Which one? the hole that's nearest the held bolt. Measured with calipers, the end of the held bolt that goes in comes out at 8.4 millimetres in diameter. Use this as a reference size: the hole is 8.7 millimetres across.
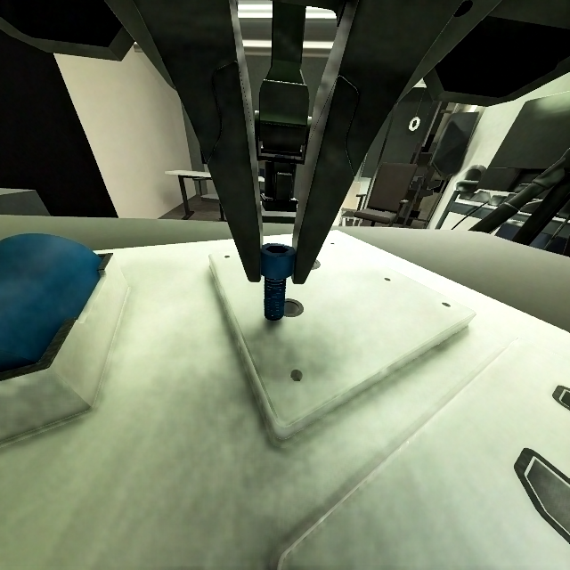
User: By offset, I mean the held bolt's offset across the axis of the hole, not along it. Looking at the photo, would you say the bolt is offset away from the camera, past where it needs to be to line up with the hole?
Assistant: No
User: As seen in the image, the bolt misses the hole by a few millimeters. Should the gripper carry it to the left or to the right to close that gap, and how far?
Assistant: To the right, 6.4 mm
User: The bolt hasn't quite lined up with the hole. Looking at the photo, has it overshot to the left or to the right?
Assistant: It has overshot to the left.
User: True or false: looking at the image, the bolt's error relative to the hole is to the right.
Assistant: False
